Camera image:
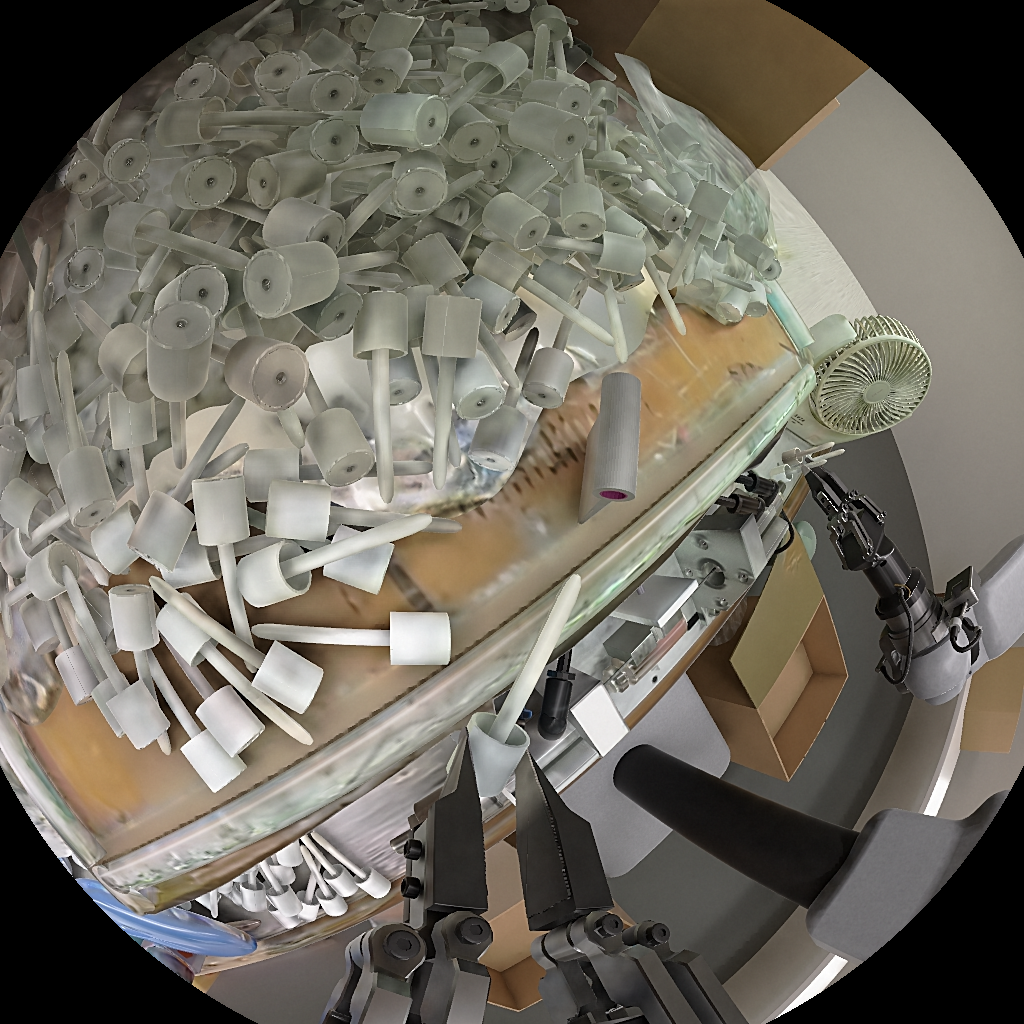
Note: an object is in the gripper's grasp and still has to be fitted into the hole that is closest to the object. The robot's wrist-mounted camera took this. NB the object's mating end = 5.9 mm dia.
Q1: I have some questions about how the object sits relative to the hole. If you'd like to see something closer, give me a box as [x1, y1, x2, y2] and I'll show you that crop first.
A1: [420, 370, 750, 700]
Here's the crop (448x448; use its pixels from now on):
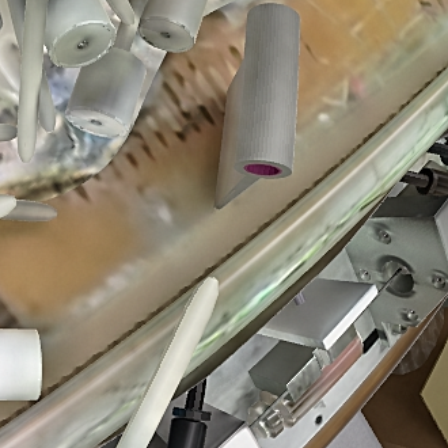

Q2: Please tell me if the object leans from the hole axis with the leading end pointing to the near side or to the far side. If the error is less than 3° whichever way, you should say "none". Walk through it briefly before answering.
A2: If it were straight, the object would be seen about 85° from end-on
It's seen about 90° from end-on
Its rear end leans 90 - 85 = 5° to the far side, so its leading end points to the near side
=> Near side

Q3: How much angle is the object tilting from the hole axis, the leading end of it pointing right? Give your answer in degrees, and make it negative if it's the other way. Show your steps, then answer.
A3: Leading end at (213, 276)
30 mm back along its center line: (154, 402)
If it were straight, that would be at (191, 416)
The difference has a component of 40.3 px left
At about 4.7 px/mm, that's 40.3 / 4.7 = 8.6 mm
Its rear end leans asin(8.6 / 30) = 17° that way, so its leading end points right
=> 17

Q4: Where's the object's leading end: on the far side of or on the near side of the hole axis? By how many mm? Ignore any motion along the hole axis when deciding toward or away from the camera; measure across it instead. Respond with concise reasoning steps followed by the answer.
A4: Leading end at (213, 276), hole at (262, 169)
Gap along the axis ≈ 27.9 mm
Pushed straight in, it lands at (229, 152)
Its miss has a component of 14.1 px to the near side
Scale that way ≈ 1.35 px/mm
Offset = 14.1 / 1.35 = 10.4 mm
=> 10.4 mm to the near side

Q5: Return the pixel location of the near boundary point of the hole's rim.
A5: (263, 164)

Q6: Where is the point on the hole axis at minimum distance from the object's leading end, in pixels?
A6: (249, 285)
